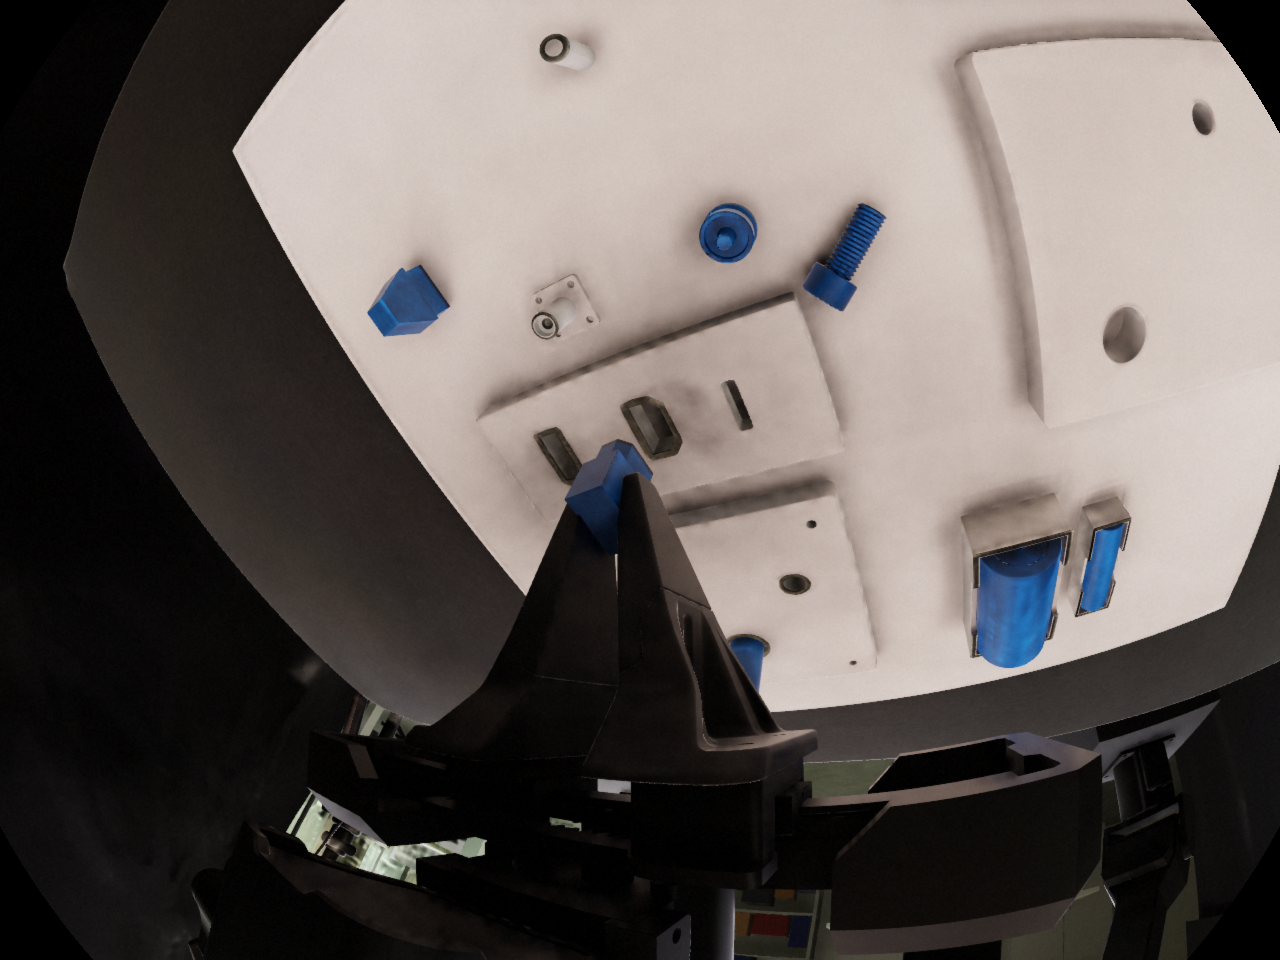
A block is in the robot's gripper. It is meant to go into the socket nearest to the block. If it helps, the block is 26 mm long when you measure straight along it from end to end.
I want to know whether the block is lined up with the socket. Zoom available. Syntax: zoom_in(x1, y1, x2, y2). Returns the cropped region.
zoom_in(550, 410, 760, 620)
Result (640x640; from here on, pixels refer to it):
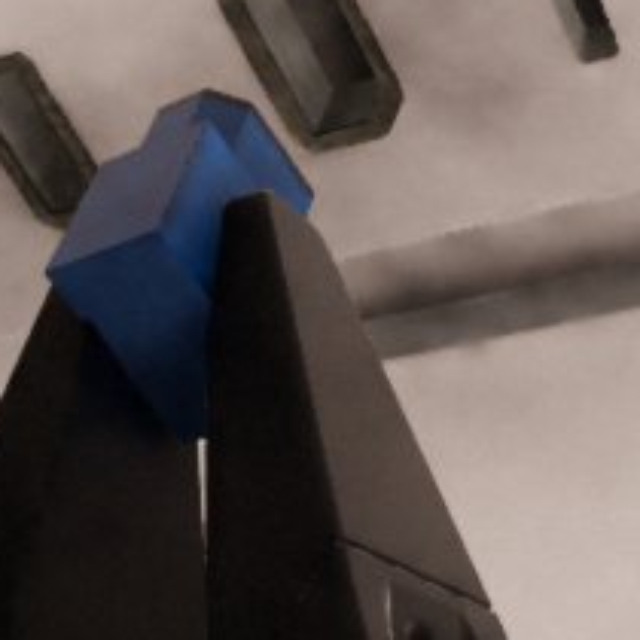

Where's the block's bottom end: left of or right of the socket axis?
left

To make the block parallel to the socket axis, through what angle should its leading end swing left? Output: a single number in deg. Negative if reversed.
-1

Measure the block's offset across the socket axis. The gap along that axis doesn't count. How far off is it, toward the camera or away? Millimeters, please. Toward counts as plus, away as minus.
-1.8 mm

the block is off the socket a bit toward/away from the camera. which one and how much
away, 1.8 mm

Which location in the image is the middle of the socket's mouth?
(317, 56)

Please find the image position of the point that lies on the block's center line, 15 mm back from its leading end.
(204, 263)

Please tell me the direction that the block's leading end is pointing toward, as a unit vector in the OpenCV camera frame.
[0.23, -0.60, 0.76]

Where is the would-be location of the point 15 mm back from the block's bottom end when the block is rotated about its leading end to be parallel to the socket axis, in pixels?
(202, 262)

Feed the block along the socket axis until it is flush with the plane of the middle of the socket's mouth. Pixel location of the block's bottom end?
(292, 60)

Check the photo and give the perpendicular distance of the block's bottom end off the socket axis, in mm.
2.8
